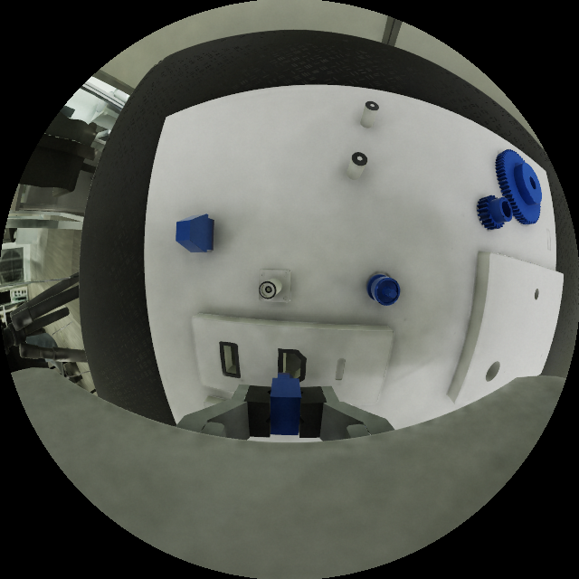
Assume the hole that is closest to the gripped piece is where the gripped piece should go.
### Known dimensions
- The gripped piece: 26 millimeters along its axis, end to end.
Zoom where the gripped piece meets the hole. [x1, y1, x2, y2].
[240, 340, 340, 440]
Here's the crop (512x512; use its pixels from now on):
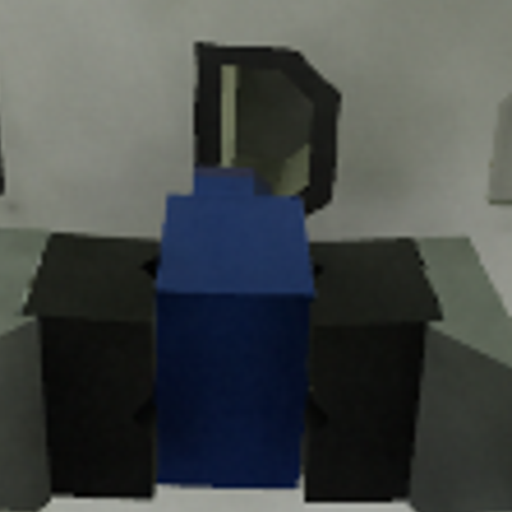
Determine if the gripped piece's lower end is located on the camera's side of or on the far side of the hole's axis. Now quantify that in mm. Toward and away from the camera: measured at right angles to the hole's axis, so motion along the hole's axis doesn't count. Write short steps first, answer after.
Leading end at [231, 238], hole at [264, 143]
Gap along the axis ≈ 12.1 mm
Pushed straight in, it lands at [248, 175]
Its miss has a component of 35.3 px away from the camera
Scale that way ≈ 7.51 px/mm
Offset = 35.3 / 7.51 = 4.7 mm
Final answer: 4.7 mm to the far side
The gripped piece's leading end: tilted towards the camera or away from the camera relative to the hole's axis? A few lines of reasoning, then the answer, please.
Leading end at [231, 238]
20 mm back along its center line: [230, 355]
If it were straight, that would be at [193, 369]
The difference has a component of 20.6 px towards the camera
At about 8.11 px/mm, that's 20.6 / 8.11 = 2.5 mm
Its rear end leans asin(2.5 / 20) = 7° that way, so its leading end points away from the camera
Final answer: away
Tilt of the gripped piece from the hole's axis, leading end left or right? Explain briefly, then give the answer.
Leading end at [231, 238]
20 mm back along its center line: [230, 355]
If it were straight, that would be at [193, 369]
The difference has a component of 31.4 px right
At about 11.9 px/mm, that's 31.4 / 11.9 = 2.6 mm
Its rear end leans asin(2.6 / 20) = 7° that way, so its leading end points left
Final answer: left
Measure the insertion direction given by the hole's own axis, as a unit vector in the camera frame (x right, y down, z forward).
[0.14, -0.15, 0.98]
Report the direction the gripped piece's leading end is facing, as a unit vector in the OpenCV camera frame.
[-0.02, -0.05, 1.00]
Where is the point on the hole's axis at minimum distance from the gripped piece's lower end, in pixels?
[248, 204]
